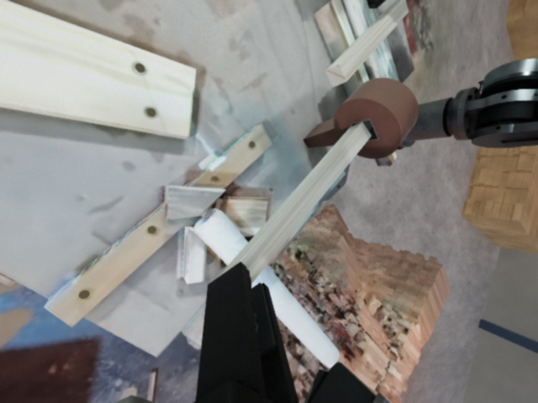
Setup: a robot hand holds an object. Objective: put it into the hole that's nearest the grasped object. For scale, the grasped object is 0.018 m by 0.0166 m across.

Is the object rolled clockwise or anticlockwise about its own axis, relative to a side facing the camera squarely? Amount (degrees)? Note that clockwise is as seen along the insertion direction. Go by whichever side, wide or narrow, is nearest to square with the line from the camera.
23 deg clockwise
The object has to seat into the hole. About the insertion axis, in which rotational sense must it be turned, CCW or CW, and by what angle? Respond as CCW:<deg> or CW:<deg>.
CW:10
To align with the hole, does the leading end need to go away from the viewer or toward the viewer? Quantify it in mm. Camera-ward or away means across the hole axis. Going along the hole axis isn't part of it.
2.5 mm toward
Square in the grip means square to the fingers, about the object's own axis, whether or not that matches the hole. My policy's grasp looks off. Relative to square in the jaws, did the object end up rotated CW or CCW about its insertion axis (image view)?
CCW
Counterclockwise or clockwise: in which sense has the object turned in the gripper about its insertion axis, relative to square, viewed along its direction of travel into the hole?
Counterclockwise
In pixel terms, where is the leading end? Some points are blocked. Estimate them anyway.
(360, 131)
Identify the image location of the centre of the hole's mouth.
(364, 131)
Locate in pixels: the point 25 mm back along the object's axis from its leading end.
(348, 146)
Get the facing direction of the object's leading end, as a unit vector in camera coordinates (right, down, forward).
[0.64, -0.70, 0.33]
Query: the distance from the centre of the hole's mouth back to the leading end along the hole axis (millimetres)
0.2
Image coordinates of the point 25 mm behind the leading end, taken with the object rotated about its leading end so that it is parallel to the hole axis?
(348, 146)
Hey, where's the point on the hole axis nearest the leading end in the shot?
(364, 131)
